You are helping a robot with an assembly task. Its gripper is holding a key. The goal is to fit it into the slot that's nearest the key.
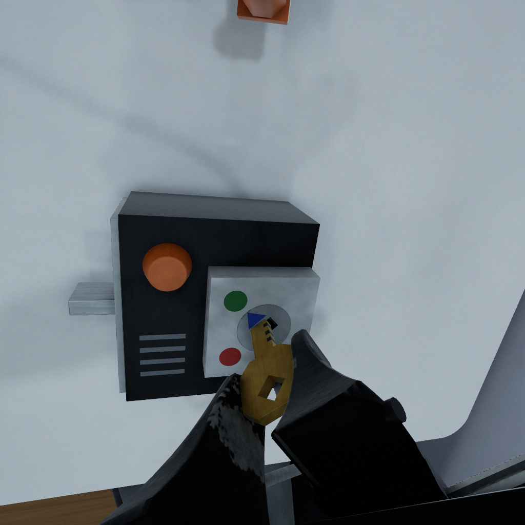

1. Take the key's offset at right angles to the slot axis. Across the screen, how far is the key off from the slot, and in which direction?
1.5 mm to the left
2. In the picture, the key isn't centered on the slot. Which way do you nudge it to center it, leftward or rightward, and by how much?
Rightward, 1.5 mm
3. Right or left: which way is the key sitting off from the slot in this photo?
left
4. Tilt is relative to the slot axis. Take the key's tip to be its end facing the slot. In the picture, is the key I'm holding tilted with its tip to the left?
No
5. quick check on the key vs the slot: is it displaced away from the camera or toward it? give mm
toward the camera, 8.8 mm
